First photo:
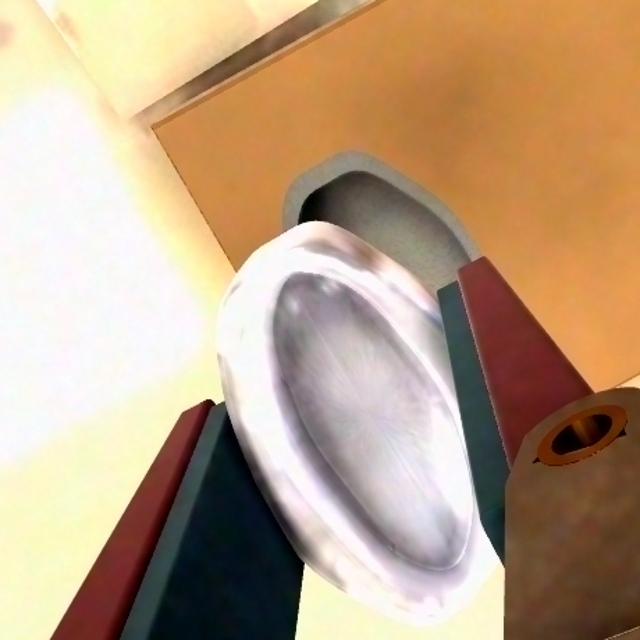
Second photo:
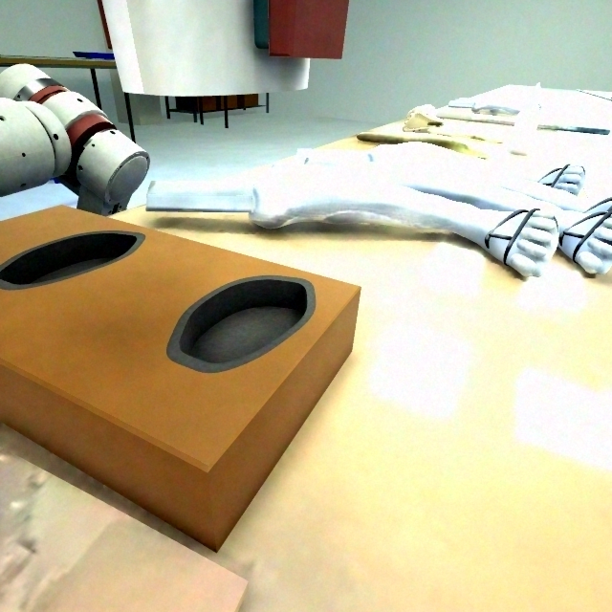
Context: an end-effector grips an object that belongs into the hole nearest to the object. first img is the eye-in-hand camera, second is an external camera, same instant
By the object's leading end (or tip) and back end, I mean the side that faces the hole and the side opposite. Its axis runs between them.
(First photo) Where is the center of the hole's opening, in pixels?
x=397, y=297
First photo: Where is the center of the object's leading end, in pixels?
x=372, y=392
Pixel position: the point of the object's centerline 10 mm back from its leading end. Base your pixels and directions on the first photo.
x=372, y=422
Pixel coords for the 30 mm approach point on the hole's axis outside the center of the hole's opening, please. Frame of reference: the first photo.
x=400, y=355
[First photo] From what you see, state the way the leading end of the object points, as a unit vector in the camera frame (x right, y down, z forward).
[-0.02, -0.06, 1.00]
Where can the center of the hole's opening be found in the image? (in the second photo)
x=248, y=312
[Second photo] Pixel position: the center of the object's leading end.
x=227, y=86
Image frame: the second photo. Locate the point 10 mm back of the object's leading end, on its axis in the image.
x=224, y=27
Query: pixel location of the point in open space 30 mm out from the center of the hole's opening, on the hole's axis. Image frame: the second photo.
x=246, y=214
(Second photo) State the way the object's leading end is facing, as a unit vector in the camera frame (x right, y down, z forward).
[-0.03, 0.84, 0.53]
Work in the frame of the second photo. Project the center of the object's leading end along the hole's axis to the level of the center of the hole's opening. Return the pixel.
x=237, y=324
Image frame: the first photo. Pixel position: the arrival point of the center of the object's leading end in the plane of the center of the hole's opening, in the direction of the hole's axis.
x=375, y=267
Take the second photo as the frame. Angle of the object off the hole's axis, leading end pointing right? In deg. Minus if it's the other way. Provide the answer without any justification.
1.6
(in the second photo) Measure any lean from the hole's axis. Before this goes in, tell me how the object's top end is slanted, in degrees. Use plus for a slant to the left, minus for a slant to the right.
+1.6°
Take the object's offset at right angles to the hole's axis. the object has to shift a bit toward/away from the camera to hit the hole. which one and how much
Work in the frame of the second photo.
away, 6.1 mm
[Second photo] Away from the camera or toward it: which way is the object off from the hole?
toward
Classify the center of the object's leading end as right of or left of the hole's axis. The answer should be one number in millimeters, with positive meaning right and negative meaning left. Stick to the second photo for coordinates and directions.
-3.3
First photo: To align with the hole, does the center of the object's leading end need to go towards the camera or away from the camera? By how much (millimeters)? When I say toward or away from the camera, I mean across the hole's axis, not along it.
5.6 mm away
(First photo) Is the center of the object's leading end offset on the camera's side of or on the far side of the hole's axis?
Camera's side
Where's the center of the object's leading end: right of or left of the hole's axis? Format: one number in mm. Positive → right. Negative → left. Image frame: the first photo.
-4.0
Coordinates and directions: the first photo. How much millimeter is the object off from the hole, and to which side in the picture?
4.0 mm to the left
